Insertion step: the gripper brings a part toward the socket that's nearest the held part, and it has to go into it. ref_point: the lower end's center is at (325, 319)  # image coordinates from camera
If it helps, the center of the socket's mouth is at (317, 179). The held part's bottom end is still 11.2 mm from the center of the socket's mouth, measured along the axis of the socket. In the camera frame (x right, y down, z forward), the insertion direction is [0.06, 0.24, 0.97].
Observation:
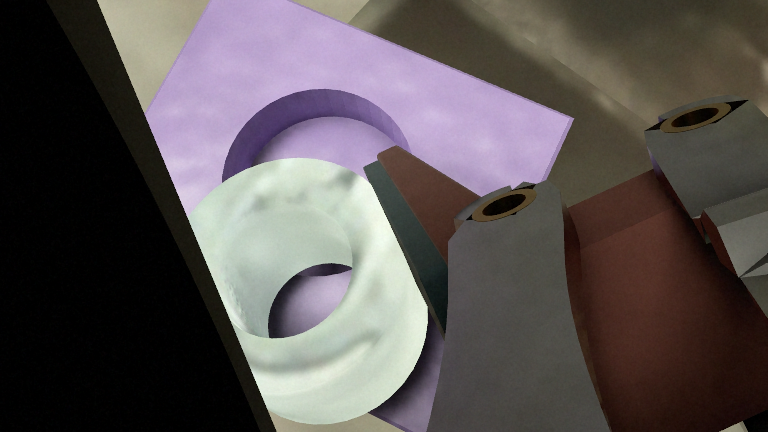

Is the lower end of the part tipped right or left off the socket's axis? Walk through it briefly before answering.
Lower end at (325, 319)
20 mm back along its center line: (295, 283)
If it were straight, that would be at (307, 305)
The difference has a component of 13.7 px left
At about 6.19 px/mm, that's 13.7 / 6.19 = 2.2 mm
Its top leans asin(2.2 / 20) = 6° that way, so its lower end points right
=> right
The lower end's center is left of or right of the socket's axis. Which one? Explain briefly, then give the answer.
Lower end at (325, 319), socket at (317, 179)
Gap along the axis ≈ 11.2 mm
Pushed straight in, it lands at (333, 325)
Its miss has a component of 18.0 px right
Scale that way ≈ 4.89 px/mm
Offset = 18.0 / 4.89 = 3.7 mm
=> right
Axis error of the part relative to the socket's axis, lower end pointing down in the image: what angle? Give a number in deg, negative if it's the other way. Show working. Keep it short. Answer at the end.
Lower end at (325, 319)
20 mm back along its center line: (295, 283)
If it were straight, that would be at (307, 305)
The difference has a component of 22.4 px up in the image
At about 6.22 px/mm, that's 22.4 / 6.22 = 3.6 mm
Its top leans asin(3.6 / 20) = 10° that way, so its lower end points down in the image
=> 10
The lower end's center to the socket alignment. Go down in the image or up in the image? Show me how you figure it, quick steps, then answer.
Lower end at (325, 319), socket at (317, 179)
Gap along the axis ≈ 11.2 mm
Pushed straight in, it lands at (333, 325)
Its miss has a component of 145.5 px down in the image
Scale that way ≈ 4.83 px/mm
Offset = 145.5 / 4.83 = 30.1 mm
=> up
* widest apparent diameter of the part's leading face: 208 px
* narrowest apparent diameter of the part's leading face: 191 px
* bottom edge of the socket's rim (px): (315, 276)
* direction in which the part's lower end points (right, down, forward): [0.17, 0.41, 0.90]
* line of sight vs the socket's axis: 19°
